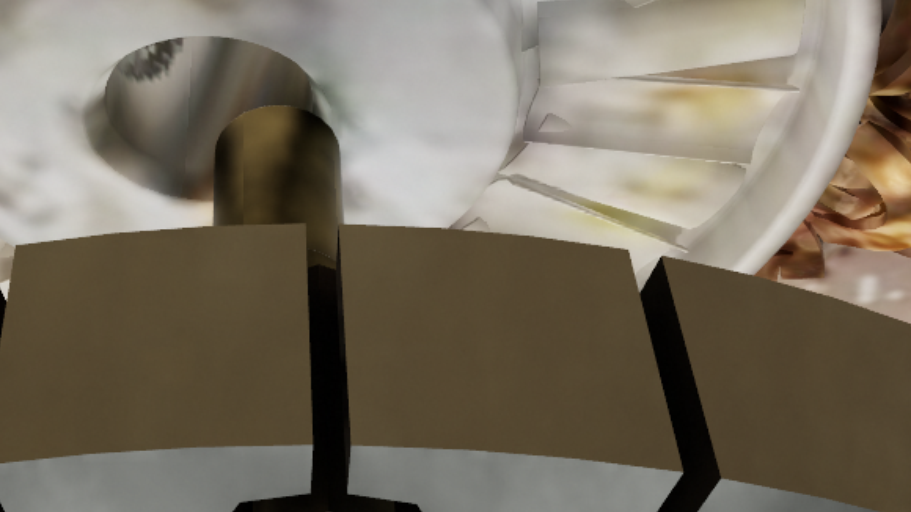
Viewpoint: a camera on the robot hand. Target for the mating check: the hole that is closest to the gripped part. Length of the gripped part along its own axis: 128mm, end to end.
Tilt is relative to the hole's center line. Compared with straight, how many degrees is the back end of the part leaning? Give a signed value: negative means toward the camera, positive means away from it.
-9°
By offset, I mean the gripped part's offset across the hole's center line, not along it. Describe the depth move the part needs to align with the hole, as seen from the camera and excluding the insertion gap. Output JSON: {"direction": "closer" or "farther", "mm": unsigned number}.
{"direction": "closer", "mm": 3}
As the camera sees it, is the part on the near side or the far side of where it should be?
the far side
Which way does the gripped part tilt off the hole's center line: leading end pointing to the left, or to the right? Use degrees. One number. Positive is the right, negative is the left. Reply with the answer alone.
-1
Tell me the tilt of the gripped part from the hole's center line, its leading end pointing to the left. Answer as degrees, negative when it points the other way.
+1
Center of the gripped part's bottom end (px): (277, 152)
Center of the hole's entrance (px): (207, 124)
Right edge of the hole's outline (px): (329, 127)
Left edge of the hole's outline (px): (87, 121)
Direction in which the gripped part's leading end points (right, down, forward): [0.02, -0.68, 0.73]
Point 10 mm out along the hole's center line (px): (204, 199)
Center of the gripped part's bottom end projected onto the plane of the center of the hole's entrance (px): (277, 142)
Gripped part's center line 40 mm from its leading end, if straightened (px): (275, 492)
